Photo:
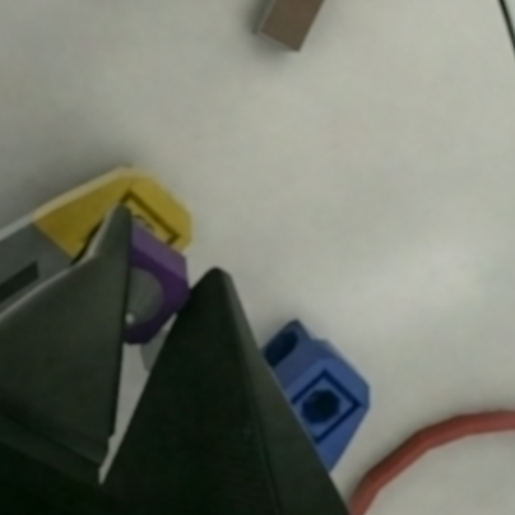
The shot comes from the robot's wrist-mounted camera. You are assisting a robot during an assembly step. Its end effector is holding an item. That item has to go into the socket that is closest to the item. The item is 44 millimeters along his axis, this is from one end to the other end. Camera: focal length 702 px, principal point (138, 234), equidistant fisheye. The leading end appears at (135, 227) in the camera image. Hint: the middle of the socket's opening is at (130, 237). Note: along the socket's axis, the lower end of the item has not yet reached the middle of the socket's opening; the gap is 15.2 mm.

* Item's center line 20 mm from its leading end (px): (132, 264)
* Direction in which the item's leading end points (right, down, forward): [0.03, -0.44, 0.90]
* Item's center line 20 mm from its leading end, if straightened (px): (138, 248)
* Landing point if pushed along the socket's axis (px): (132, 213)

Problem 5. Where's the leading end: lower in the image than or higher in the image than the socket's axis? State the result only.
Higher

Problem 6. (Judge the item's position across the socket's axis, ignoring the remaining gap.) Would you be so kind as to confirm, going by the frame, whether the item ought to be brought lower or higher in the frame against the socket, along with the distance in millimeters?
Lower, 6.8 mm

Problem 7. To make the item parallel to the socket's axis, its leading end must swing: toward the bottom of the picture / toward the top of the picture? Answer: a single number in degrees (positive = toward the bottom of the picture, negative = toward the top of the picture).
12

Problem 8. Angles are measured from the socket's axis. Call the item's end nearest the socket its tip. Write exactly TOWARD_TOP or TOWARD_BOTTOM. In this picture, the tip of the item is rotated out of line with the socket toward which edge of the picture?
TOWARD_TOP

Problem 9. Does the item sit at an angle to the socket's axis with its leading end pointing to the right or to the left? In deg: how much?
4° right
